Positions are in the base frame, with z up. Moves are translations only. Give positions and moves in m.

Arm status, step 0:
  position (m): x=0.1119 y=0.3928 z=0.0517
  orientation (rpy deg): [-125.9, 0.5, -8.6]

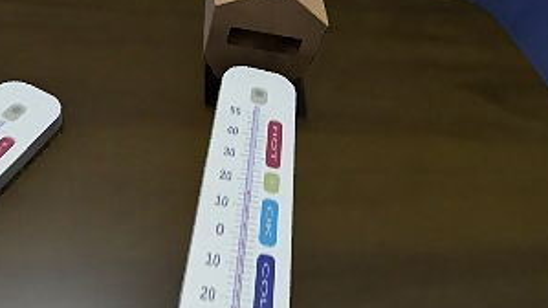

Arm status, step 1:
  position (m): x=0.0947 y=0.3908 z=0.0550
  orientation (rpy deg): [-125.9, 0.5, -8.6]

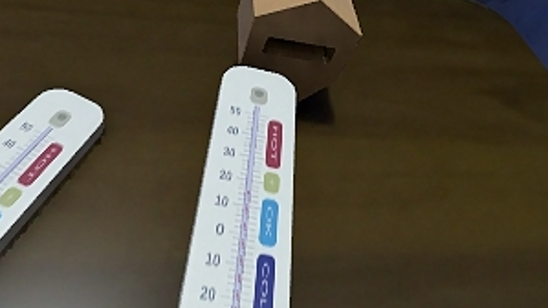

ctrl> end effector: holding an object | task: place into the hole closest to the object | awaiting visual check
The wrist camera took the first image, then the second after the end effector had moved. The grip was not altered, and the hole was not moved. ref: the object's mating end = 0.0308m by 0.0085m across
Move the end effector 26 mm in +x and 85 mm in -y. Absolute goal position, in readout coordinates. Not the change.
x=0.1207 y=0.3058 z=0.0550
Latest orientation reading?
[-125.9, 0.5, -8.6]
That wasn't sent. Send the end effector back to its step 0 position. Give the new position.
x=0.1119 y=0.3928 z=0.0517
